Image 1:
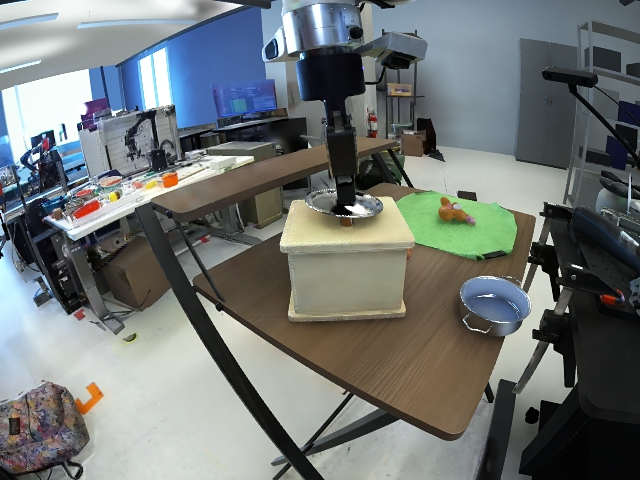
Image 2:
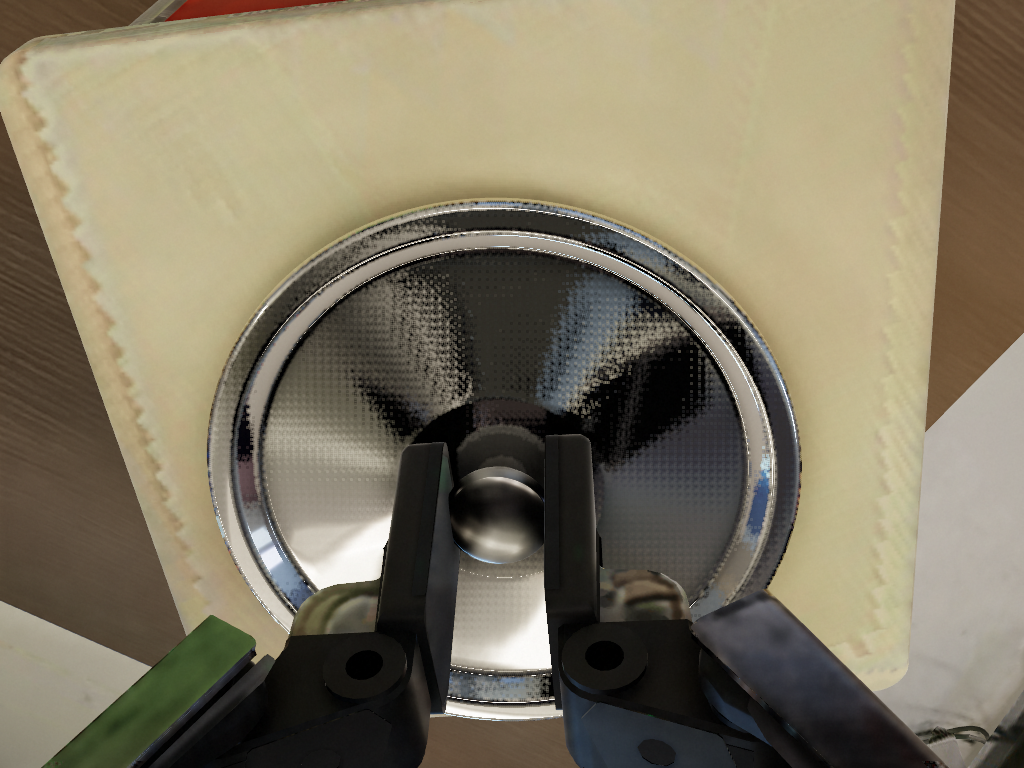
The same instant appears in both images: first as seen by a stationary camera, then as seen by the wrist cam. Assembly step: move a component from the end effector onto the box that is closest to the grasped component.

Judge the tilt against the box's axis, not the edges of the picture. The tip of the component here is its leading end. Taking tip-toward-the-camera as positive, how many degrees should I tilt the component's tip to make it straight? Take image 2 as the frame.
6 degrees

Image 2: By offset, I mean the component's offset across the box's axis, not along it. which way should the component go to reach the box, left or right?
right

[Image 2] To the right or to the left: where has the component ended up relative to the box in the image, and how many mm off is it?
To the left, 1 mm
